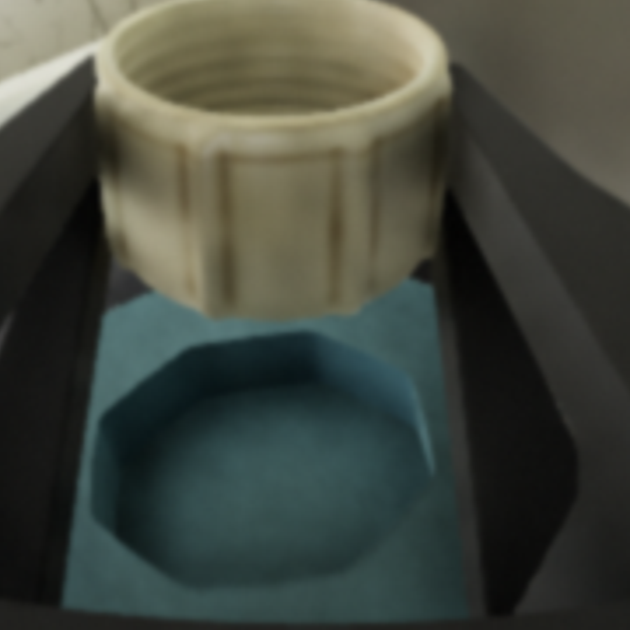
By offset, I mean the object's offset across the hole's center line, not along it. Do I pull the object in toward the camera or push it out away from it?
Pull it in toward the camera, 12.0 mm.

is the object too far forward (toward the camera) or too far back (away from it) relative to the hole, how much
too far back, 12.0 mm

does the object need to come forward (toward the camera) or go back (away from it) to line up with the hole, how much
forward, 12.0 mm

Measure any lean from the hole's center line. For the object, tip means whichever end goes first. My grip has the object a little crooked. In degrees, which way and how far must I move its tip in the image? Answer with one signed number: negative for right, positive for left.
-9°

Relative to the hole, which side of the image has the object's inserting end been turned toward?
Left

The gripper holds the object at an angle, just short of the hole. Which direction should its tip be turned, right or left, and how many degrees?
Right, 9 degrees

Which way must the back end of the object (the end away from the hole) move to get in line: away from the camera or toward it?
Toward it

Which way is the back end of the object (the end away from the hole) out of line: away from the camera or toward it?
Away from the camera

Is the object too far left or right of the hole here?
right

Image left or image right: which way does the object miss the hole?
Image right
